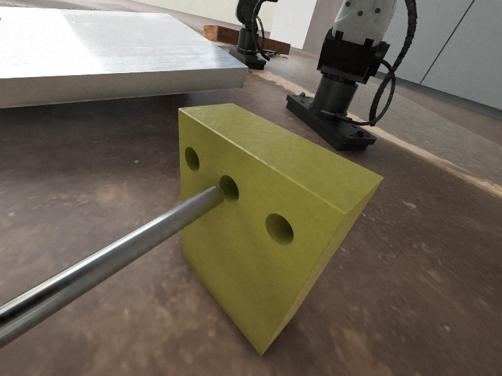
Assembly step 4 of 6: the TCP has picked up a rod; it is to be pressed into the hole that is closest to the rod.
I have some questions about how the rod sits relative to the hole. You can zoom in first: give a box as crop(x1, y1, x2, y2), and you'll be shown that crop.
crop(140, 140, 250, 250)
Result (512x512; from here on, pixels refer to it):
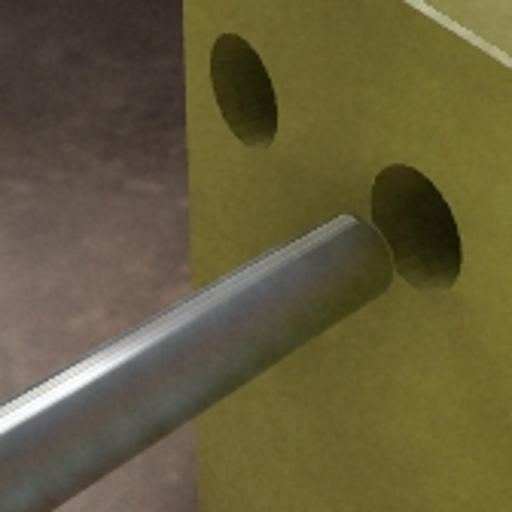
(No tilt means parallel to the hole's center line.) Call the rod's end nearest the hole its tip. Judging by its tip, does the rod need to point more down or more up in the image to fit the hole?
down
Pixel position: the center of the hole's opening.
x=414, y=230
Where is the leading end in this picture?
x=369, y=247
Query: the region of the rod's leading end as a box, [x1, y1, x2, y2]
[337, 205, 402, 288]
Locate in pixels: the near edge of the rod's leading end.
x=393, y=237
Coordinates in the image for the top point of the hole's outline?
x=386, y=166
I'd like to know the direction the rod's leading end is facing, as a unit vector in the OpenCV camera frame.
[0.63, -0.43, 0.64]
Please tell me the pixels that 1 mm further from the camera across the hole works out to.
6.8
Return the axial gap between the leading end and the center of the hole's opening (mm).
4.8 mm
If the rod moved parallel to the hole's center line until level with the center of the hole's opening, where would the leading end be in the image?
x=415, y=228
